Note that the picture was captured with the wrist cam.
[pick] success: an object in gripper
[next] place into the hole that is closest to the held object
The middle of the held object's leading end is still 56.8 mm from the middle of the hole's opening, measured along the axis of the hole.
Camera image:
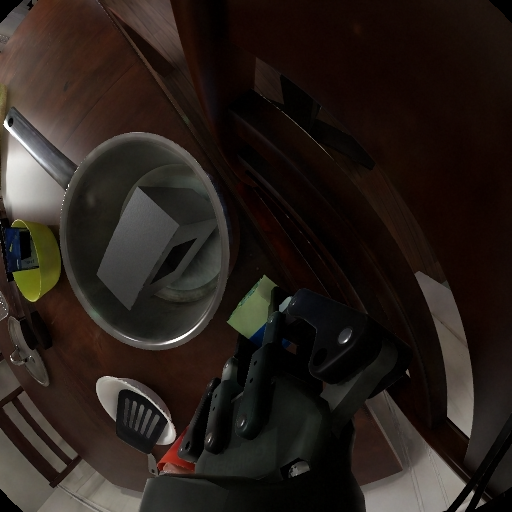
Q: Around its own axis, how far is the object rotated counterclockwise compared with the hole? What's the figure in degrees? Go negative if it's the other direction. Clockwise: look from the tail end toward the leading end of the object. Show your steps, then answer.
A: Across its leading end, its midline runs from (233, 311) to (260, 282)
Matched to the hole, that would run from (233, 311) to (260, 281)
So it's rolled about 2° counterclockwise
Final answer: 2
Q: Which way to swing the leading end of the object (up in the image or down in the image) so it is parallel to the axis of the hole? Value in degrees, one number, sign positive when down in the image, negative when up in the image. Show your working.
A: Leading end at (246, 297)
10 mm back along its center line: (257, 306)
If it were straight, that would be at (256, 306)
The difference has a component of 0.2 px up in the image
At about 1.42 px/mm, that's 0.2 / 1.42 = 0.1 mm
Its tail end leans asin(0.1 / 10) = 1° that way, so its leading end points down in the image
Final answer: -1
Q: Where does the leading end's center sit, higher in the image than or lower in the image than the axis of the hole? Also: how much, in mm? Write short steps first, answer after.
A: Leading end at (246, 297), hole at (173, 260)
Gap along the axis ≈ 56.8 mm
Pushed straight in, it lands at (185, 244)
Its miss has a component of 19.6 px up in the image
Scale that way ≈ 1.38 px/mm
Offset = 19.6 / 1.38 = 14.2 mm
Final answer: 14.2 mm higher
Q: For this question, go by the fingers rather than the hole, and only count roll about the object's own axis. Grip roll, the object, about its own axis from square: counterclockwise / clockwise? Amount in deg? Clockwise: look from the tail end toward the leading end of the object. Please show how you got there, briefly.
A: Across its leading end, its midline runs from (233, 311) to (260, 282)
Square in the fingers, that would run from (233, 311) to (259, 282)
So it's rolled about 1° clockwise
Final answer: 1° clockwise
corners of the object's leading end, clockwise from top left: (264, 274), (254, 291), (226, 322), (239, 302)
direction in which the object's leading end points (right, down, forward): [-0.77, -0.64, 0.00]
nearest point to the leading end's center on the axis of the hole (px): (232, 312)
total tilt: 1°
